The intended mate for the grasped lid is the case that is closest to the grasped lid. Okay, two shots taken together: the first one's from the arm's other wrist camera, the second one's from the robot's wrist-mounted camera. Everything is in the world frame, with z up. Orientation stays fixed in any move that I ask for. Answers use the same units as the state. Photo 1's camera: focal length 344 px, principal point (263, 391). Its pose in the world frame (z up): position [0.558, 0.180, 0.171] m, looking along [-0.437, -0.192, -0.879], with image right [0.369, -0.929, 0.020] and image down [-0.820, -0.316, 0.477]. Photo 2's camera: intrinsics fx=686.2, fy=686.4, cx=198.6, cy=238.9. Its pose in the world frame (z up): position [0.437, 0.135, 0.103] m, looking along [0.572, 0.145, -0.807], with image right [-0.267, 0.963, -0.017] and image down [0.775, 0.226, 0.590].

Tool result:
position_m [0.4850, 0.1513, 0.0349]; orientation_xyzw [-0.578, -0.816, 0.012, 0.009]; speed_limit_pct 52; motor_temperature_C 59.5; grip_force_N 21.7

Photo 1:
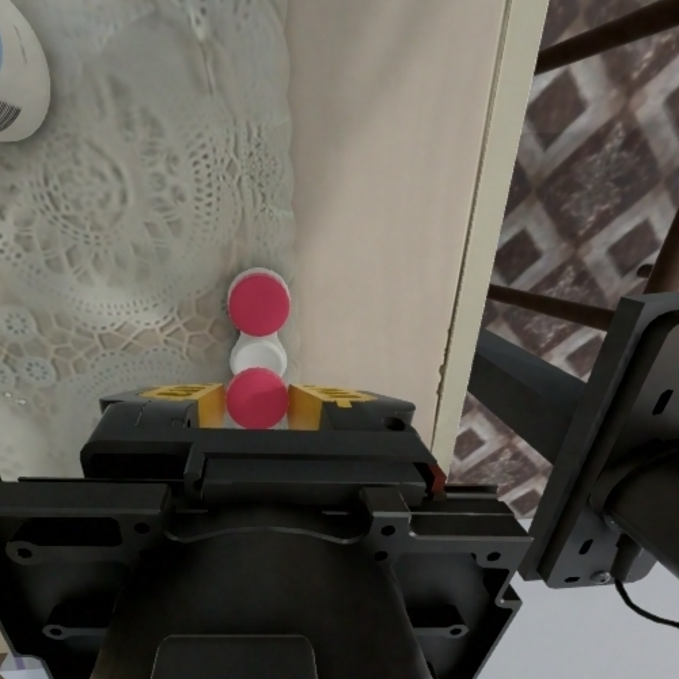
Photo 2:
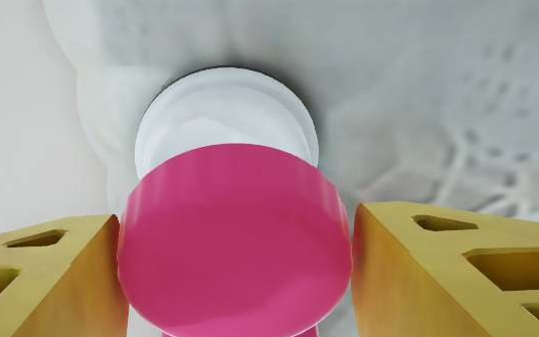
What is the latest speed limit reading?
52%
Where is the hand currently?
[0.4850, 0.1513, 0.0349]
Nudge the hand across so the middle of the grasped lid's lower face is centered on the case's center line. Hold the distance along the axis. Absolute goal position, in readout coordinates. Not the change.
[0.4899, 0.1523, 0.0349]
